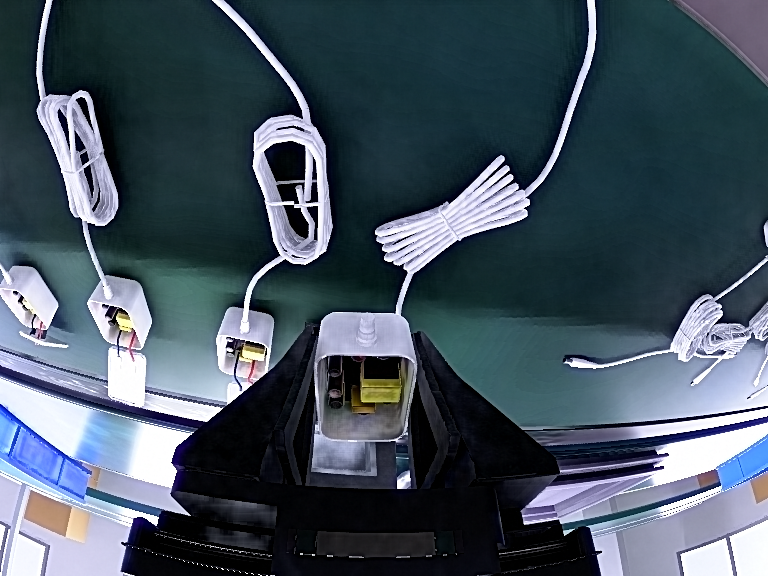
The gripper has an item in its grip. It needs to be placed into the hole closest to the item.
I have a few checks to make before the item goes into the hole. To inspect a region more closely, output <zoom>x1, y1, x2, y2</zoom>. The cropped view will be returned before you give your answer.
<zoom>220, 230, 470, 480</zoom>
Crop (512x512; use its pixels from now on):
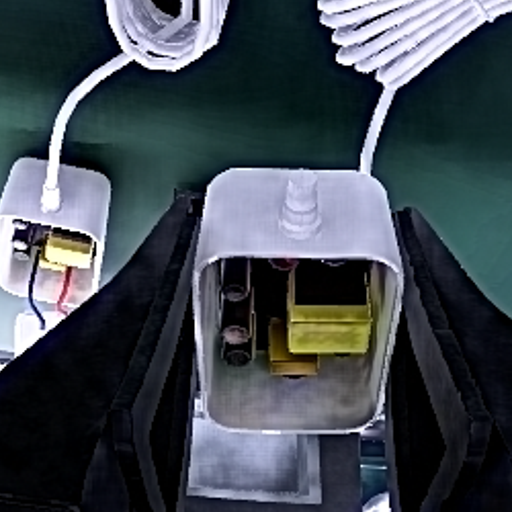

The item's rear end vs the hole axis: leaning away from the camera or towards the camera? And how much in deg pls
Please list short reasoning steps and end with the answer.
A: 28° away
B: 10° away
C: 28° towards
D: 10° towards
Leading end at [289, 386]
50 mm back along its center line: [299, 198]
If it were straight, that would be at [347, 257]
The difference has a component of 44.7 px away from the camera
At about 4.94 px/mm, that's 44.7 / 4.94 = 9.0 mm
Its rear end leans asin(9.0 / 50) = 10° that way, so its leading end points towards the camera
=> B

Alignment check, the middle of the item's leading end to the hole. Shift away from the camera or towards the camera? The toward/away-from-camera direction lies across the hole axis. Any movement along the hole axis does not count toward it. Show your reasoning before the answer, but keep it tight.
Leading end at [289, 386], hole at [243, 446]
Gap along the axis ≈ 53.0 mm
Pushed straight in, it lands at [254, 465]
Its miss has a component of 13.1 px towards the camera
Scale that way ≈ 3.45 px/mm
Offset = 13.1 / 3.45 = 3.8 mm
=> Away

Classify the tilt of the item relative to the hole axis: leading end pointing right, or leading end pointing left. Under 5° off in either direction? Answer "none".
Right
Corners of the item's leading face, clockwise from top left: [223, 342], [354, 344], [363, 433], [218, 432]
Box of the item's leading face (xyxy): [218, 342, 363, 433]
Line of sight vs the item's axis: 38°
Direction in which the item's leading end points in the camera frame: [-0.07, 0.84, 0.53]
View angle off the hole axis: 21°
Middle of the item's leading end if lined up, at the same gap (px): [275, 363]
